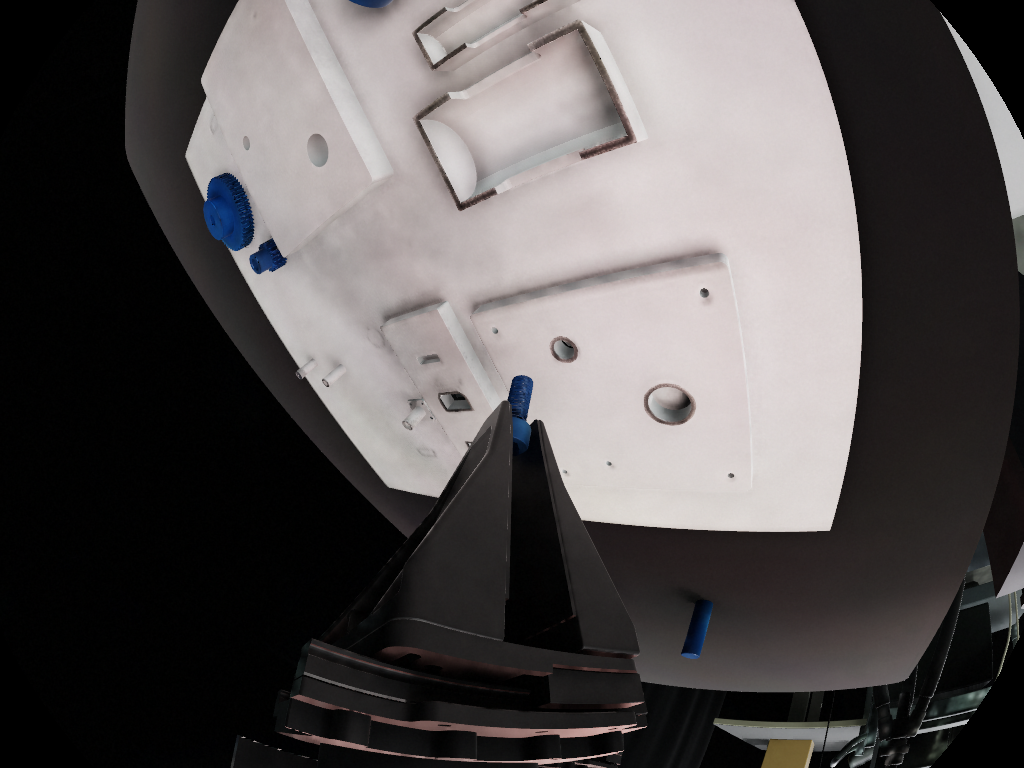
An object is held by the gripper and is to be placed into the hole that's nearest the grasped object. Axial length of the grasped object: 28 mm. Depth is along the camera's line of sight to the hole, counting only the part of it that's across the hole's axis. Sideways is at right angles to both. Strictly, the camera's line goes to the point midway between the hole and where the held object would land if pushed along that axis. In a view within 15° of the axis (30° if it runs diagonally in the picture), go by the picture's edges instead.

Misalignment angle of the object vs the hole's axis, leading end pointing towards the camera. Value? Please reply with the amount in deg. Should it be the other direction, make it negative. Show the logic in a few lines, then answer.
Leading end at (522, 382)
10 mm back along its center line: (518, 403)
If it were straight, that would be at (510, 398)
The difference has a component of 0.3 px further from the camera
At about 1.83 px/mm, that's 0.3 / 1.83 = 0.2 mm
Its back end leans asin(0.2 / 10) = 1° that way, so its leading end points nearer to the camera
Answer: 1

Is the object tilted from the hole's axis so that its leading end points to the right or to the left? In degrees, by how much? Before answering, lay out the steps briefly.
Leading end at (522, 382)
10 mm back along its center line: (518, 403)
If it were straight, that would be at (510, 398)
The difference has a component of 8.9 px to the right
At about 2.85 px/mm, that's 8.9 / 2.85 = 3.1 mm
Its back end leans asin(3.1 / 10) = 18° that way, so its leading end points to the left
Answer: left, 18 deg

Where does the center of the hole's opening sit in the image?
(563, 350)

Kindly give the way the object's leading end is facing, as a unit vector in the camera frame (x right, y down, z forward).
[0.18, -0.75, 0.63]

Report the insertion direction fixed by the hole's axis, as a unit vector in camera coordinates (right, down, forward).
[0.45, -0.59, 0.67]

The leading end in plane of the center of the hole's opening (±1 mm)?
no

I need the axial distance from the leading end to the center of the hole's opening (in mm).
26.4 mm

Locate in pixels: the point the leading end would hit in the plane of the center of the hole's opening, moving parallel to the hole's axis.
(550, 344)
